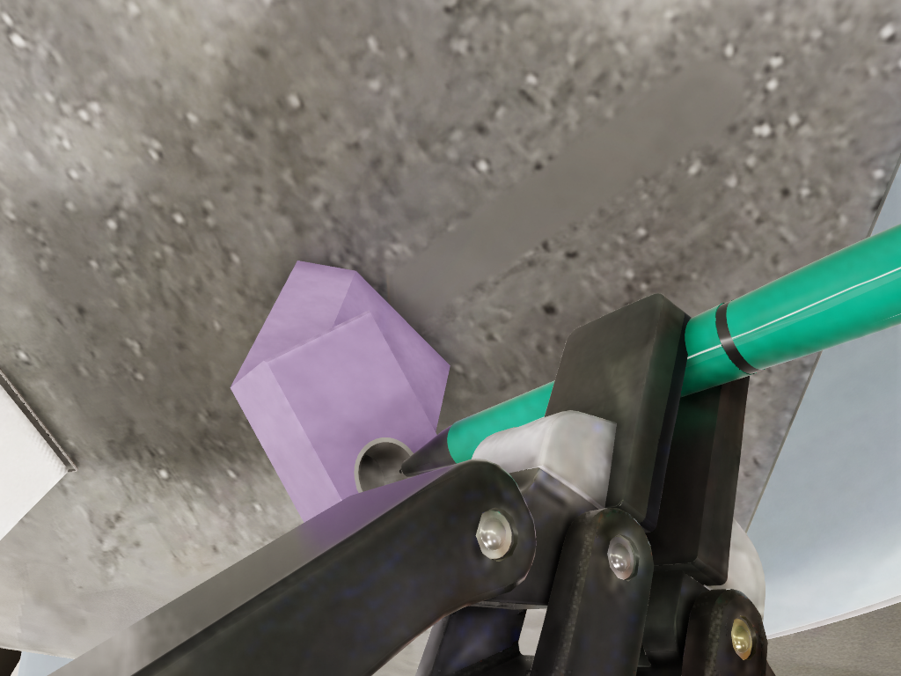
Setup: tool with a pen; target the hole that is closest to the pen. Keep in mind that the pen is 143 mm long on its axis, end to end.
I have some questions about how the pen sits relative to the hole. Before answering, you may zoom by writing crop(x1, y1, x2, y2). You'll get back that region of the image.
crop(300, 370, 490, 560)
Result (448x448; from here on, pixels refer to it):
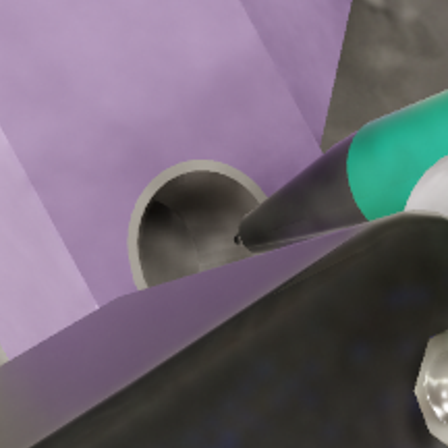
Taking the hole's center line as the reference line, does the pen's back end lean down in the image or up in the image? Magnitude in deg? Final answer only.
Up, 4°
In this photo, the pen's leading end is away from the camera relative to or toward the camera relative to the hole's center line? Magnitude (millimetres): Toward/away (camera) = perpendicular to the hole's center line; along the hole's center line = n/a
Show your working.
Leading end at (238, 240), hole at (205, 246)
Gap along the axis ≈ 1.7 mm
Pushed straight in, it lands at (230, 242)
Its miss has a component of 25.3 px away from the camera
Scale that way ≈ 9.12 px/mm
Offset = 25.3 / 9.12 = 2.8 mm
So: Away, 2.8 mm
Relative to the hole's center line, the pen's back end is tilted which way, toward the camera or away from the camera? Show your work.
If it were straight, the pen would be seen about 28° from end-on
It's seen about 38° from end-on
Its back end leans 38 - 28 = 10° away from the camera, so its leading end points toward the camera
So: Away
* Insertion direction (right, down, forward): [-0.50, 0.27, 0.82]
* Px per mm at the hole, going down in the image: 10.3
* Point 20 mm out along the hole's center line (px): (303, 219)
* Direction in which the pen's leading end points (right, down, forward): [-0.62, 0.35, 0.70]
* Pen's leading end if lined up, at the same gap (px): (212, 244)
